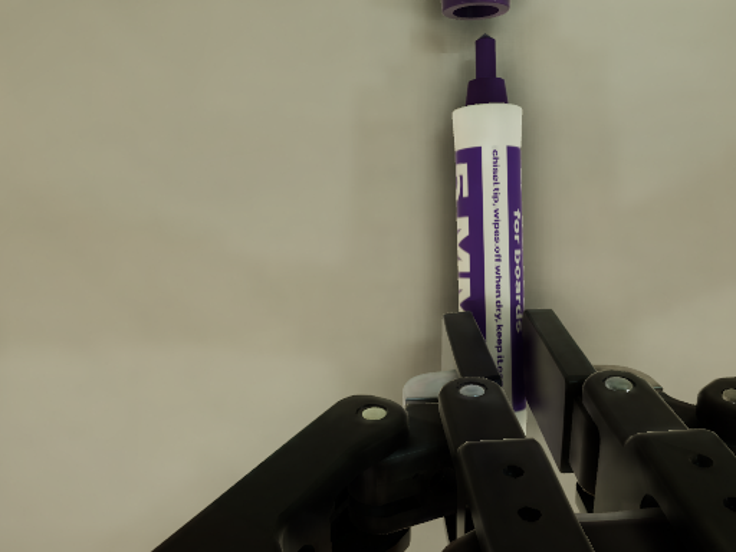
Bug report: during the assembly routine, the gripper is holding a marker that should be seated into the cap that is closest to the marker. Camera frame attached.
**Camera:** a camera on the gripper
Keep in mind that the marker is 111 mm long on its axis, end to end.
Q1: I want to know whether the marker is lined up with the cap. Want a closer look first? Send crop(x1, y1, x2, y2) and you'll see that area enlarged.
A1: crop(400, 0, 610, 210)
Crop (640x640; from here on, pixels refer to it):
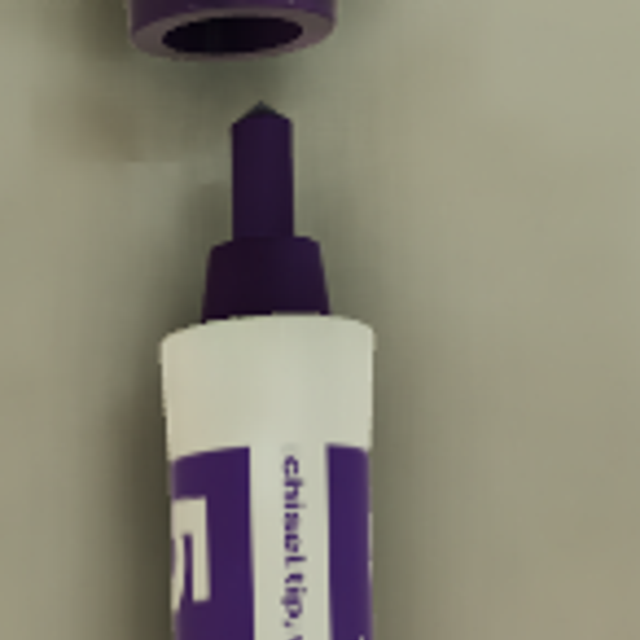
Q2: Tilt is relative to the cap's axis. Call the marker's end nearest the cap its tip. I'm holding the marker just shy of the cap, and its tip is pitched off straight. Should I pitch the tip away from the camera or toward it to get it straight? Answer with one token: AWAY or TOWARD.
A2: TOWARD
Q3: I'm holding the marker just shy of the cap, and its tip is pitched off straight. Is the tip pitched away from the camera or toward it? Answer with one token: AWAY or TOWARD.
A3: AWAY
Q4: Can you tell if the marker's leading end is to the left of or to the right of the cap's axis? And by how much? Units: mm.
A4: right, 2 mm
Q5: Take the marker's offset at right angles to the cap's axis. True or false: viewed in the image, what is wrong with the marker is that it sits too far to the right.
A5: True
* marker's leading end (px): (260, 101)
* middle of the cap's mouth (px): (231, 35)
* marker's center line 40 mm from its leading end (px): (271, 594)
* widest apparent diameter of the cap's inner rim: 141 px
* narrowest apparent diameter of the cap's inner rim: 38 px
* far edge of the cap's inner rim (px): (232, 54)
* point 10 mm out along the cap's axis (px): (232, 163)
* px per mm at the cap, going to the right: 12.6
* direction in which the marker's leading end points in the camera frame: [-0.03, -1.00, -0.02]
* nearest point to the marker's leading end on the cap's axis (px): (232, 98)
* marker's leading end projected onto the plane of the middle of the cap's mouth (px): (260, 39)
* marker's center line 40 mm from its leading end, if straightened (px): (262, 596)
